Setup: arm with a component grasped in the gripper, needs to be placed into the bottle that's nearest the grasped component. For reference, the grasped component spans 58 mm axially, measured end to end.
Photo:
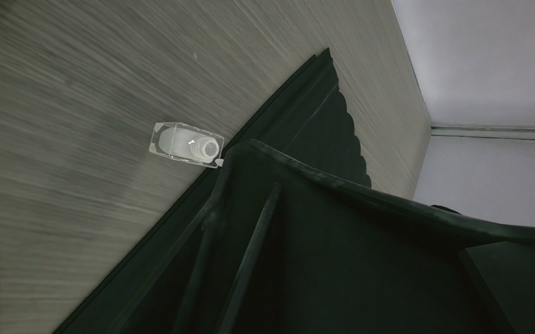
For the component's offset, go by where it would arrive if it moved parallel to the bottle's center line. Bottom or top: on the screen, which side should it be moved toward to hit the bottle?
top
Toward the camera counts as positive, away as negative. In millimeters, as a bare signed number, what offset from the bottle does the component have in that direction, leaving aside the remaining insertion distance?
-4.6
